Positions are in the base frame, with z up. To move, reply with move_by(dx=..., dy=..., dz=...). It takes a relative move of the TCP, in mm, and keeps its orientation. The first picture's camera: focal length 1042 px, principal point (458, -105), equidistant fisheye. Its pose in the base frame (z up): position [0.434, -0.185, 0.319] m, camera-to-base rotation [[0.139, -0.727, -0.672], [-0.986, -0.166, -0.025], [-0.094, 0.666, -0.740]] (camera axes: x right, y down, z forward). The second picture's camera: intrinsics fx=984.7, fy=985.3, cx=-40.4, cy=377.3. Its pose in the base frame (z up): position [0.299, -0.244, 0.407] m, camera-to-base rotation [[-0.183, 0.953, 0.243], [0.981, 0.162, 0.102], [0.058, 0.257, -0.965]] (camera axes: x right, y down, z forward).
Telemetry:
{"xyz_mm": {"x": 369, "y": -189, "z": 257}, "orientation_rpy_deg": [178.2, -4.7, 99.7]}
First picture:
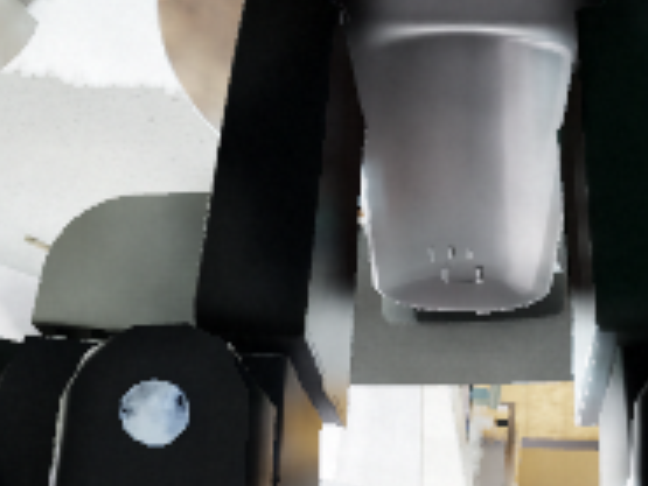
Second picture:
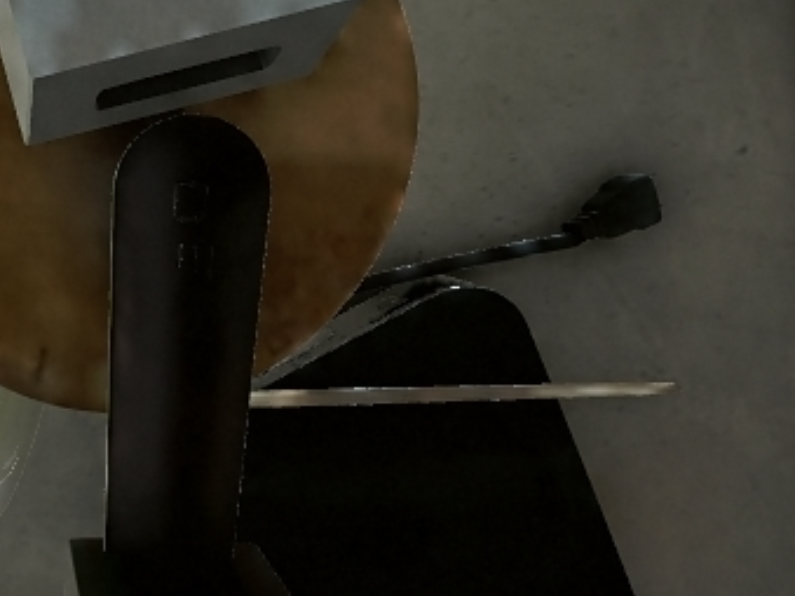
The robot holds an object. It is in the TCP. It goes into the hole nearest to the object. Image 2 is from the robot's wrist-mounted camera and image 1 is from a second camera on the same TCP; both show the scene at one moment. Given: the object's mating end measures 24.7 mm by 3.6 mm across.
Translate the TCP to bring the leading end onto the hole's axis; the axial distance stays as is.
move_by(dx=0, dy=1, dz=-1)
